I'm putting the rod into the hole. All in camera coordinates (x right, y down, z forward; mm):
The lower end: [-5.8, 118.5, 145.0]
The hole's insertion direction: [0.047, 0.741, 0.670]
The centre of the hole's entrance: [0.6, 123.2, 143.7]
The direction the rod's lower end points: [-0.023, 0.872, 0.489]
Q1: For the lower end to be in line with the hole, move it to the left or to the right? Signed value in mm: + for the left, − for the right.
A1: -6.3

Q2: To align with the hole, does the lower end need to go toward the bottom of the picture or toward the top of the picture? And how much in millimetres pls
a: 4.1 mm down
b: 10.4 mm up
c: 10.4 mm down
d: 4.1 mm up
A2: a

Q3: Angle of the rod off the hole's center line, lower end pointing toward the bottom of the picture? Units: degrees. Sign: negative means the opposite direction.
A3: 13

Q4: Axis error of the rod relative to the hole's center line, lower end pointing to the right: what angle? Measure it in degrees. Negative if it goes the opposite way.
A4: -4
